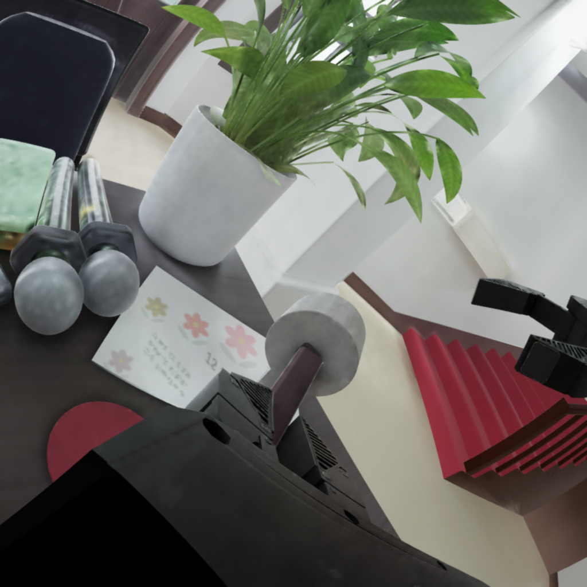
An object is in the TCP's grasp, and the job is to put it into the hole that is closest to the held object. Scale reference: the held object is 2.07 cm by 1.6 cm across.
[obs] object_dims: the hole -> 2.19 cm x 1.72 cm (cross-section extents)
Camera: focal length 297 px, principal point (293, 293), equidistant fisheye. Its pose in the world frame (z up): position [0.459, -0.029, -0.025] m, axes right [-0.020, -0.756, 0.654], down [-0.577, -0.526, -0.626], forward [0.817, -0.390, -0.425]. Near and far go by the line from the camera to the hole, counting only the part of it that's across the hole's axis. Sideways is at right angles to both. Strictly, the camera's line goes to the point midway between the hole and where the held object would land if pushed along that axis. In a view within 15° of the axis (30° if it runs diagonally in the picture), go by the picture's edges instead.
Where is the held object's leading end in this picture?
(308, 359)
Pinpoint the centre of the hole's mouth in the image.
(309, 356)
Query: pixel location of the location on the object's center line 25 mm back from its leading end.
(296, 378)
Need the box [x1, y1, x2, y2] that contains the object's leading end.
[294, 346, 322, 371]
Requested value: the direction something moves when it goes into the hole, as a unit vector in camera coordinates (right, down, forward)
[0.33, -0.27, 0.90]
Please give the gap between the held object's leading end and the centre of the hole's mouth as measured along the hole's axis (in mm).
6 mm
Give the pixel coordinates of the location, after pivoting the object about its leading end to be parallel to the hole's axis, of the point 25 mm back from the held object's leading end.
(297, 376)
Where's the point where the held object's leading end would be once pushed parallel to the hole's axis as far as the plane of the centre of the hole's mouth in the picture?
(310, 356)
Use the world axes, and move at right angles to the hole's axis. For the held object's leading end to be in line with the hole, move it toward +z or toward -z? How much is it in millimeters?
-z, 1 mm
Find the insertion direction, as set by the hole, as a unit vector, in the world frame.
[0.89, -0.46, 0.00]
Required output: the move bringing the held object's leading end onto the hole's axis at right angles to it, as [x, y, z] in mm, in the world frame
[0.0, 0.0, -0.8]
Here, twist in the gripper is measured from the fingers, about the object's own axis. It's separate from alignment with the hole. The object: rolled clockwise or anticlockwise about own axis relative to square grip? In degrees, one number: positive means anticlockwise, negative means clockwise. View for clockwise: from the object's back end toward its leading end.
+9
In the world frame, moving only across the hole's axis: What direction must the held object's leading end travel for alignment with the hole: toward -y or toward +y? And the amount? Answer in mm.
0 mm
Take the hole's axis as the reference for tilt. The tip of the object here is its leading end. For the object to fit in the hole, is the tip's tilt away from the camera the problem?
No
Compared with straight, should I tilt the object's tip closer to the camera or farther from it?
Farther from the camera.
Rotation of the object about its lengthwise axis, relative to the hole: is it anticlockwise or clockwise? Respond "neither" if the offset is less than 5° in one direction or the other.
Anticlockwise
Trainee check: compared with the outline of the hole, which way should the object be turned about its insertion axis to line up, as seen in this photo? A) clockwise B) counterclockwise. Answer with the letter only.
A
